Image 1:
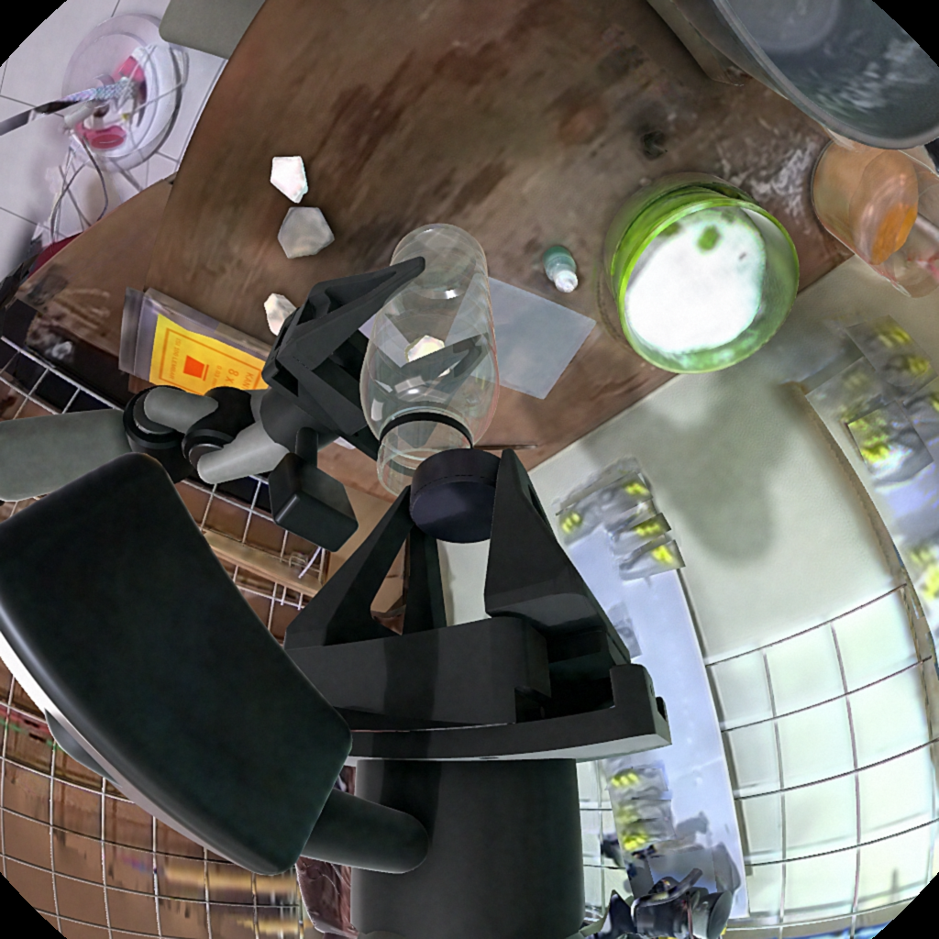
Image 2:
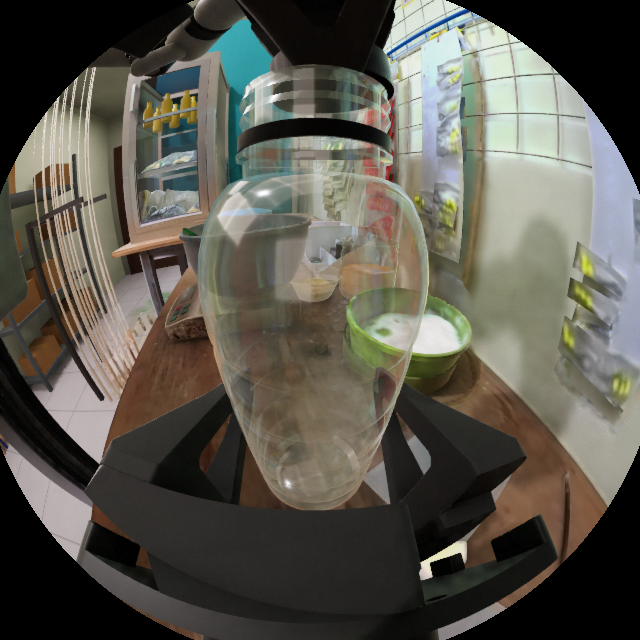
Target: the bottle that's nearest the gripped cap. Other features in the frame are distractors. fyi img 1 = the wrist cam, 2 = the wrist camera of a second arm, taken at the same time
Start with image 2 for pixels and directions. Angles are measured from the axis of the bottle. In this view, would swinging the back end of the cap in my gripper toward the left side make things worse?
Yes
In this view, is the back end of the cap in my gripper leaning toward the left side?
Yes
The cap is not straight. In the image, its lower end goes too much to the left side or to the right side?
right
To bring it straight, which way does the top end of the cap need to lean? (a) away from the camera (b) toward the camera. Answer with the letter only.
b
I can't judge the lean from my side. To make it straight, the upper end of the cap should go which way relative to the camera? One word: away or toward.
toward
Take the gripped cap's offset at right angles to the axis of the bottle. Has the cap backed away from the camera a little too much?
Yes
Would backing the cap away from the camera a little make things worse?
Yes
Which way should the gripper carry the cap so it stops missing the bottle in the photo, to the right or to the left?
It should carry it to the left.
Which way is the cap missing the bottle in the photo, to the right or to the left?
It's missing it to the right.
